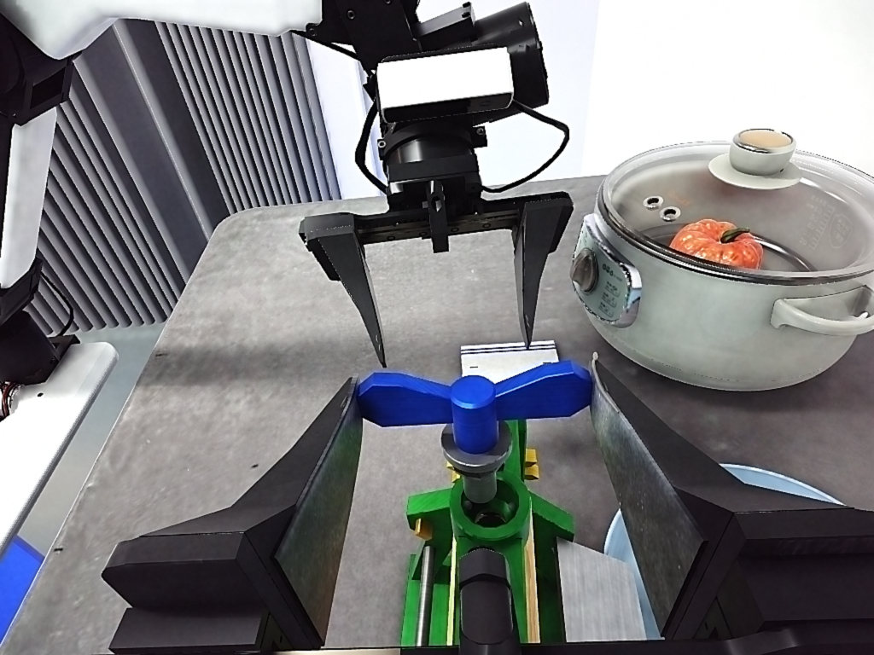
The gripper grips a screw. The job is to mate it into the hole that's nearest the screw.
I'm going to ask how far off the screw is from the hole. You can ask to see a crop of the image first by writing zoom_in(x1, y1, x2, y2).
zoom_in(400, 390, 560, 550)
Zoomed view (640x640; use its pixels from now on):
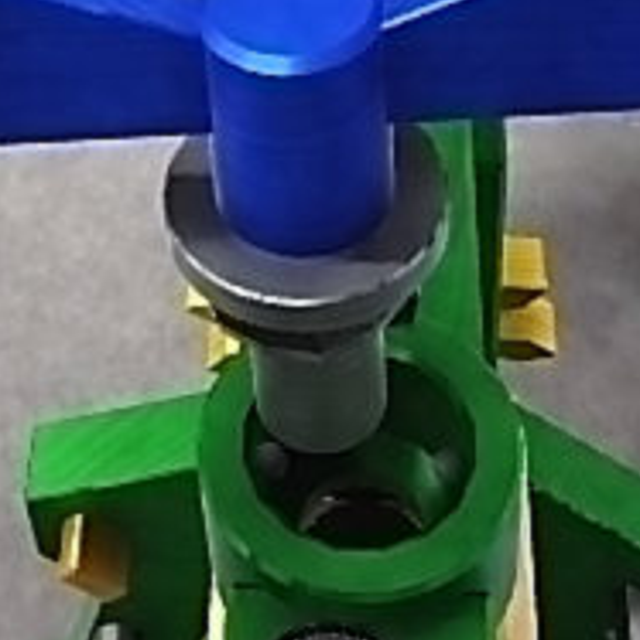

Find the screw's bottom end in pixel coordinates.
[321, 406]

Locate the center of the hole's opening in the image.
[358, 441]

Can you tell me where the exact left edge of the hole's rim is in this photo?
[247, 443]

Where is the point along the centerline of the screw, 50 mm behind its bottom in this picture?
[291, 18]

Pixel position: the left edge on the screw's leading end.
[256, 408]

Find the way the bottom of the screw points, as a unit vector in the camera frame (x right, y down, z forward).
[0.10, 0.80, 0.59]

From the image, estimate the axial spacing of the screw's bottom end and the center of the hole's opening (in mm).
1 mm

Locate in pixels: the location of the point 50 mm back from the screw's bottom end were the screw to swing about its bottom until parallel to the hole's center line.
[304, 60]

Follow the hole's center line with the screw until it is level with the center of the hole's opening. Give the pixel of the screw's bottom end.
[322, 414]

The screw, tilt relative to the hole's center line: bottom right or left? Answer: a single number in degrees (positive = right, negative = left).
1

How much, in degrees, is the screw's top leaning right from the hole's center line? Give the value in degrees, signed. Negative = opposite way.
-1

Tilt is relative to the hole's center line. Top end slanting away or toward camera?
away

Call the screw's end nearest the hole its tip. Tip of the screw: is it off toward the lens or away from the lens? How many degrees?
Toward the lens, 5°

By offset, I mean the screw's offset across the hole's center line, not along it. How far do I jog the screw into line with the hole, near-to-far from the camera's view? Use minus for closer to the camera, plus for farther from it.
-3 mm

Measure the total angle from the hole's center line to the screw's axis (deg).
5°
